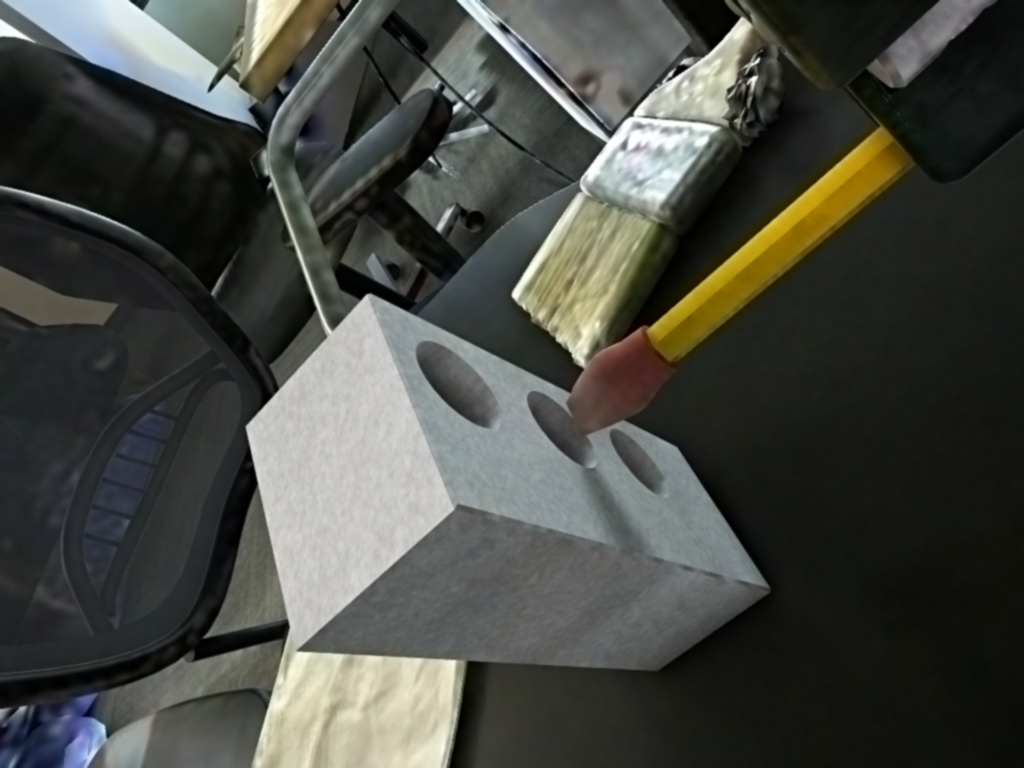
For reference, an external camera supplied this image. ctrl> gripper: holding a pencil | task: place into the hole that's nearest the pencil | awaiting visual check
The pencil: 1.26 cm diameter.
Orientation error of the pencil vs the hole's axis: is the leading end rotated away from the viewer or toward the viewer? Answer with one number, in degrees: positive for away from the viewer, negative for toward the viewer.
9
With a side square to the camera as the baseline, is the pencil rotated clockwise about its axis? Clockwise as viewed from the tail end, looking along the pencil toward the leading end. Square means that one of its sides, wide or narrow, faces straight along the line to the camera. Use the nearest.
Yes
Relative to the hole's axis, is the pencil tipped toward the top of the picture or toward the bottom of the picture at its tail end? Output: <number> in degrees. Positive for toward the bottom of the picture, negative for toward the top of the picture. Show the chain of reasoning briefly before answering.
Leading end at (574, 419)
50 mm back along its center line: (798, 229)
If it were straight, that would be at (796, 224)
The difference has a component of 4.7 px toward the bottom of the picture
At about 6.4 px/mm, that's 4.7 / 6.4 = 0.7 mm
Its tail end leans asin(0.7 / 50) = 1° that way, so its leading end points toward the top of the picture
Final answer: 1
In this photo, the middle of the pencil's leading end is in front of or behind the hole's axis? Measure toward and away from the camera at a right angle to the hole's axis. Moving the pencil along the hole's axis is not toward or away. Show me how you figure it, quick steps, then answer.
Leading end at (574, 419), hole at (562, 428)
Gap along the axis ≈ 2.2 mm
Pushed straight in, it lands at (566, 427)
Its miss has a component of 3.7 px away from the viewer
Scale that way ≈ 1.75 px/mm
Offset = 3.7 / 1.75 = 2.1 mm
Final answer: Behind
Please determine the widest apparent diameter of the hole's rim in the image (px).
99 px
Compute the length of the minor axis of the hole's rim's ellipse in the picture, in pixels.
32 px
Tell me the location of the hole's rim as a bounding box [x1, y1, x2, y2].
[527, 391, 596, 468]
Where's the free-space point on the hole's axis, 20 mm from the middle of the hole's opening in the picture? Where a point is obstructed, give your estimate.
(644, 356)
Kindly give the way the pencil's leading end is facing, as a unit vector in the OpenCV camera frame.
[-0.64, 0.60, 0.47]
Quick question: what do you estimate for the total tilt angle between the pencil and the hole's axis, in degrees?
9°
